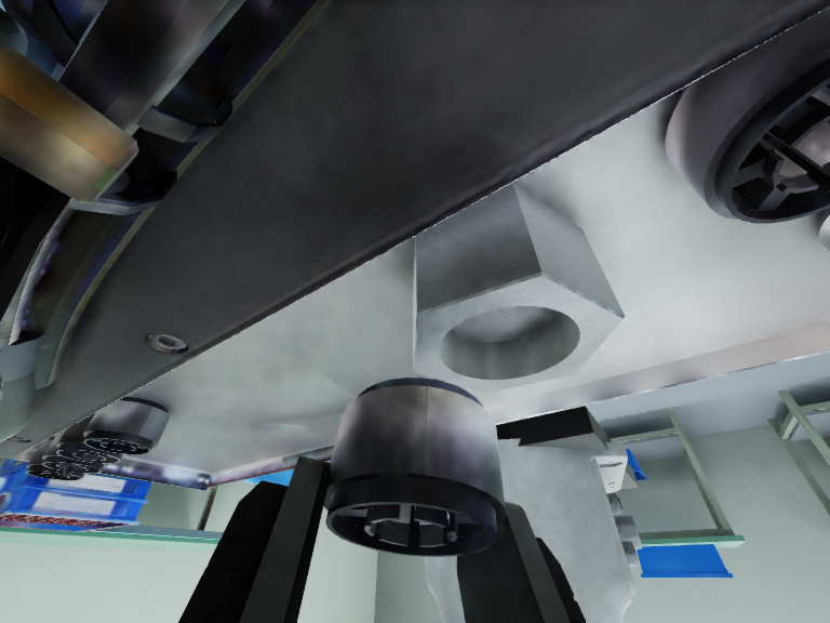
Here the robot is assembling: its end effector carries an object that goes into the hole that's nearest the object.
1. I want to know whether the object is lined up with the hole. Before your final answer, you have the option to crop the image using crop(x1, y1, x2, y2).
crop(150, 143, 630, 623)
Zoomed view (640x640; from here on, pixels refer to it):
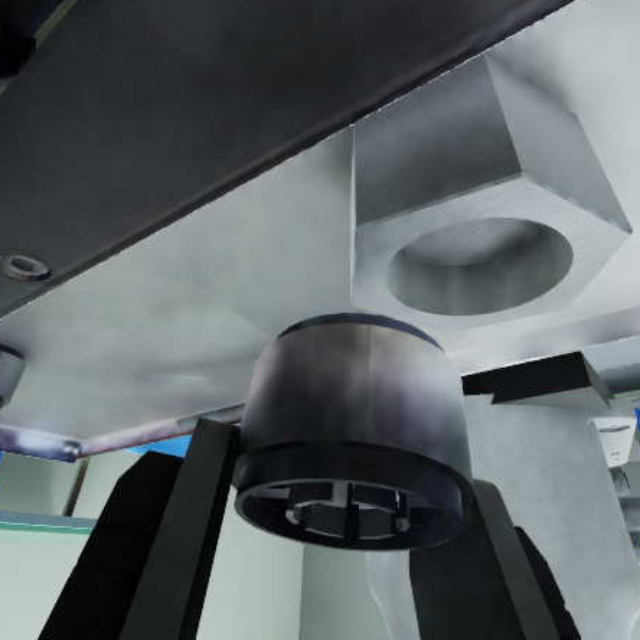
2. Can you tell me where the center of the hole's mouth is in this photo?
(476, 274)
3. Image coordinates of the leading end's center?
(358, 367)
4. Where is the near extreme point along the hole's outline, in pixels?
(481, 218)
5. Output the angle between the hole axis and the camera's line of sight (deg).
60°
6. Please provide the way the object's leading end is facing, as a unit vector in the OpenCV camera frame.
[0.08, -0.67, 0.74]
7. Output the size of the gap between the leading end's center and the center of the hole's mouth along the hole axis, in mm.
19.4 mm
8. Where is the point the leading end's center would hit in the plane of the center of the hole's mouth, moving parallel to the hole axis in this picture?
(357, 275)
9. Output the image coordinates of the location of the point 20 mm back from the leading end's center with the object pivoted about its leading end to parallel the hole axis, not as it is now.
(360, 495)
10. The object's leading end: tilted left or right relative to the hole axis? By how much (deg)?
right, 3°
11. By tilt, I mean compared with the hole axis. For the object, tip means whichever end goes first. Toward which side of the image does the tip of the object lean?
Right
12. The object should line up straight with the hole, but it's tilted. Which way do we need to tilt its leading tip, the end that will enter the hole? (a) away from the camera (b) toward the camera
b
